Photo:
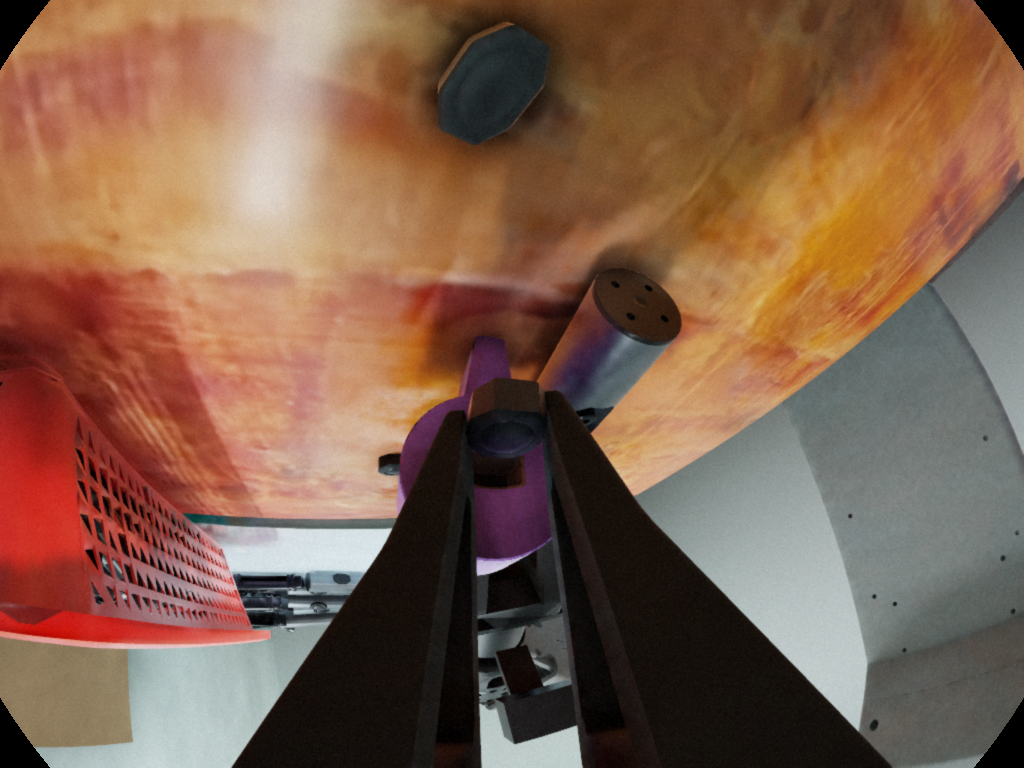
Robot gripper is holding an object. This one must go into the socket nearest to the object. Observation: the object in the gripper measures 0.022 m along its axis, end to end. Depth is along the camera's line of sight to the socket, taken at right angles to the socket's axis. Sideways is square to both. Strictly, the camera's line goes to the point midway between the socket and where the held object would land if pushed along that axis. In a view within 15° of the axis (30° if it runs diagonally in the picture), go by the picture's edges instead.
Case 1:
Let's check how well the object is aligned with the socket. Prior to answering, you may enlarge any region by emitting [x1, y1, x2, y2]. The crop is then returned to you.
[410, 340, 580, 510]
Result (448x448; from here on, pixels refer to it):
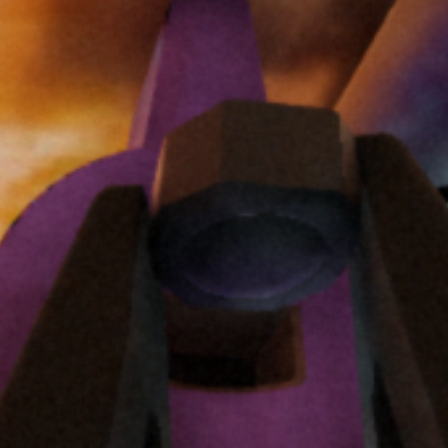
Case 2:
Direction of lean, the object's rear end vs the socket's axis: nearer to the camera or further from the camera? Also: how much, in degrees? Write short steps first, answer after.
If it were straight, the object would be seen about 29° from end-on
It's seen about 23° from end-on
Its rear end leans 29 - 23 = 6° nearer to the camera, so its leading end points further from the camera
Answer: 6 deg nearer
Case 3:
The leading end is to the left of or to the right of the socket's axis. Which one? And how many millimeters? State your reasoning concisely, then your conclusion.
Leading end at (229, 273), socket at (213, 344)
Gap along the axis ≈ 14.1 mm
Pushed straight in, it lands at (192, 337)
Its miss has a component of 22.3 px to the left
Scale that way ≈ 10.94 px/mm
Offset = 22.3 / 10.94 = 2.0 mm
Answer: 2.0 mm left
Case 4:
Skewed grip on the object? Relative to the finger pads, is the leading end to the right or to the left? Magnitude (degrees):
12 deg left
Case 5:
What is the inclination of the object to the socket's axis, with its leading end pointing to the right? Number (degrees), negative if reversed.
2
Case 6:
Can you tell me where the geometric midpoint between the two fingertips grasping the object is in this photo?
(250, 212)
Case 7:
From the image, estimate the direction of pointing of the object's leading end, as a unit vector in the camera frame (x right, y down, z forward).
[-0.19, 0.48, 0.86]
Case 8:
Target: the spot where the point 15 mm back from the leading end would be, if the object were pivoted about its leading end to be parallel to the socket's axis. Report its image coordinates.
(281, 182)
